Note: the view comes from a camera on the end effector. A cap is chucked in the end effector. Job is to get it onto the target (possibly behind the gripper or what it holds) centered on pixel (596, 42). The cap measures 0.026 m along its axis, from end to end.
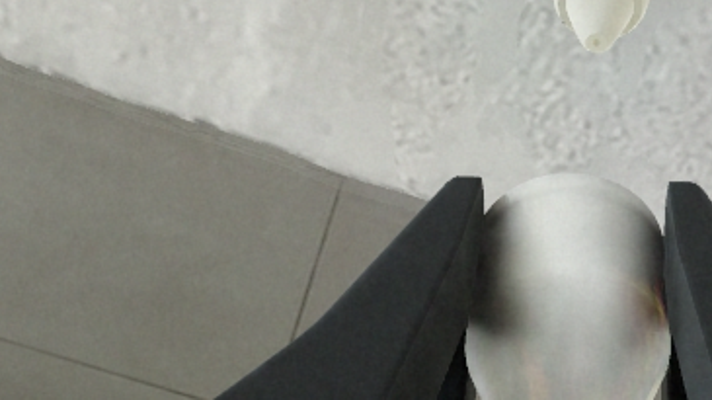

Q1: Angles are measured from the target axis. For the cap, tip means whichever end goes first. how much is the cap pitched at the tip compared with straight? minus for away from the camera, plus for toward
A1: -7°
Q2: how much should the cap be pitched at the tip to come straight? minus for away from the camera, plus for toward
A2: +7°
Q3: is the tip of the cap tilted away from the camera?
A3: yes
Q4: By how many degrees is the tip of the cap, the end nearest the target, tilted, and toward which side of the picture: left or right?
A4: 5° to the left
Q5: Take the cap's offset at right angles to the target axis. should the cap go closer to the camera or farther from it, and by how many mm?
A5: closer to the camera, 2.3 mm
